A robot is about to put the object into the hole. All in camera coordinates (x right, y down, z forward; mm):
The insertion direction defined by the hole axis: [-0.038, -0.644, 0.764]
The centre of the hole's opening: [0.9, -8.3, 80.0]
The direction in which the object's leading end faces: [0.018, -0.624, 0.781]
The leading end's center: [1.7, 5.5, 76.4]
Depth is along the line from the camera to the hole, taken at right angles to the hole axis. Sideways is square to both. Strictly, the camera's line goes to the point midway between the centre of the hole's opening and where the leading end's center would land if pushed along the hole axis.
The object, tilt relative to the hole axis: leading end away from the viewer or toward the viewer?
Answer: away
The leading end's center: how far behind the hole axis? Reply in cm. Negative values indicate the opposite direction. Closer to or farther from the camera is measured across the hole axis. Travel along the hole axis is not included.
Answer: 0.82
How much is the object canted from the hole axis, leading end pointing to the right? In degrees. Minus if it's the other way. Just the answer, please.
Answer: 3
